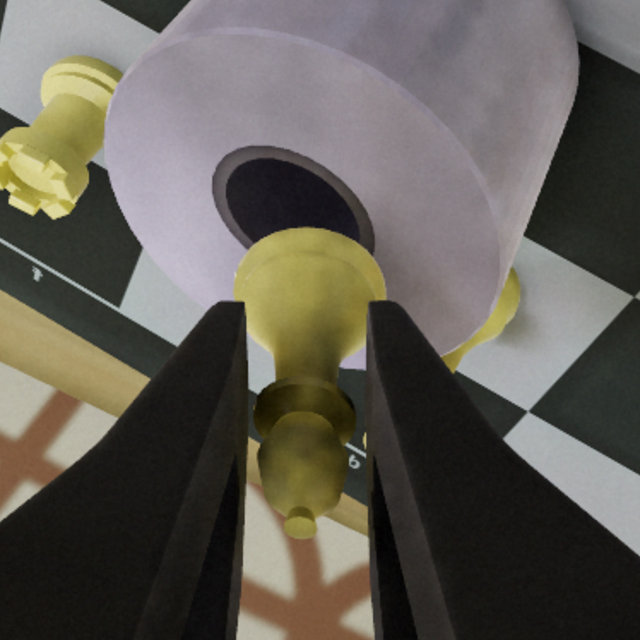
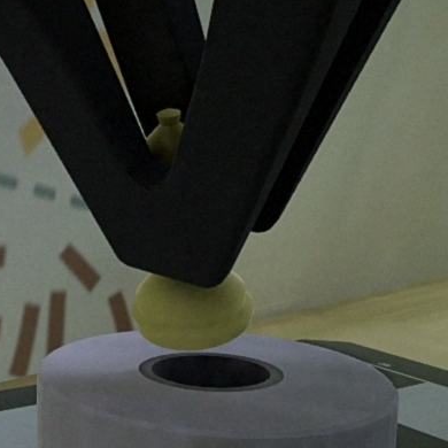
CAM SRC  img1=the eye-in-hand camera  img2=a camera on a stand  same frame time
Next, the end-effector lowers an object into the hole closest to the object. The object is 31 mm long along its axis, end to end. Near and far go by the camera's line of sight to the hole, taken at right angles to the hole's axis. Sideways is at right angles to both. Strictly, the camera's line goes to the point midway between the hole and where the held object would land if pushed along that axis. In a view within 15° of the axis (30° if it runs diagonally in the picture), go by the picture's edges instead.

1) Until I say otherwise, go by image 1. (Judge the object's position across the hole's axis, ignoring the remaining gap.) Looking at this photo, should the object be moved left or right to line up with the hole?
It should be moved left.
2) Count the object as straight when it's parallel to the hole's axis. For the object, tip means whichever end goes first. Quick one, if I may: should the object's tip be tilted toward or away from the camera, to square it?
Toward
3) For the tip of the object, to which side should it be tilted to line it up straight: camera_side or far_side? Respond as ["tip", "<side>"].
["tip", "camera_side"]
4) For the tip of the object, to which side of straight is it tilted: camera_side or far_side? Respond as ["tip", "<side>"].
["tip", "far_side"]
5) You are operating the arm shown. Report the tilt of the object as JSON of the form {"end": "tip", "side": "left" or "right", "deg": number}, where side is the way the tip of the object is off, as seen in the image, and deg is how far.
{"end": "tip", "side": "left", "deg": 18}
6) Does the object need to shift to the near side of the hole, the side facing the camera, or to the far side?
far
